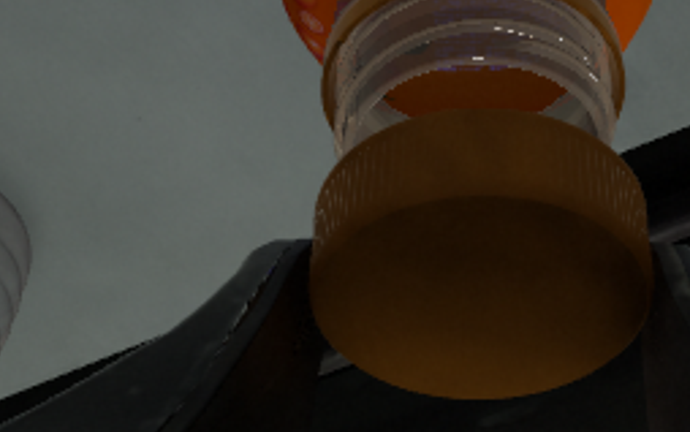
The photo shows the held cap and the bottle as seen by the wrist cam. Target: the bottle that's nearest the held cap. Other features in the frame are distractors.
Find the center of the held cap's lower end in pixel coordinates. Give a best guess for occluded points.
x=480, y=225
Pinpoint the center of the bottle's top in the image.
x=476, y=157
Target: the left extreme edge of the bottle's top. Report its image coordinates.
x=340, y=162
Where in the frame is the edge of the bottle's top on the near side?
x=472, y=56
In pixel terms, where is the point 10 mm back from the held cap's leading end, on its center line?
x=481, y=293
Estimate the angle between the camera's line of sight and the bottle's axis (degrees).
47°
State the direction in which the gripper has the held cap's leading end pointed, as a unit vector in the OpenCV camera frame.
[-0.02, -0.65, 0.76]
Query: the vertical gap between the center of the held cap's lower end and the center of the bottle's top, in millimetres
8 mm
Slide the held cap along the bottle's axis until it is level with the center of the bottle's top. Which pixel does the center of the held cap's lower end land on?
x=478, y=174
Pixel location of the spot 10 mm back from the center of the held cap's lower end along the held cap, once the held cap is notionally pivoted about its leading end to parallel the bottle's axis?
x=483, y=293
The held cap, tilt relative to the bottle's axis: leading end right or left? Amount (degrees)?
right, 1°
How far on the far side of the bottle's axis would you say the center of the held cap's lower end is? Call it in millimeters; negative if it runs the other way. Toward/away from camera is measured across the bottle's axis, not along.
3
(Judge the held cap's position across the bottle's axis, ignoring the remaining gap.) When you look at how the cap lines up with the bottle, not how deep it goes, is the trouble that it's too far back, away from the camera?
Yes
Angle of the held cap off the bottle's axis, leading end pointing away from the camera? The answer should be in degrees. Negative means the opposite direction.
0
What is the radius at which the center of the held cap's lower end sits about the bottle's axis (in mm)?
3 mm
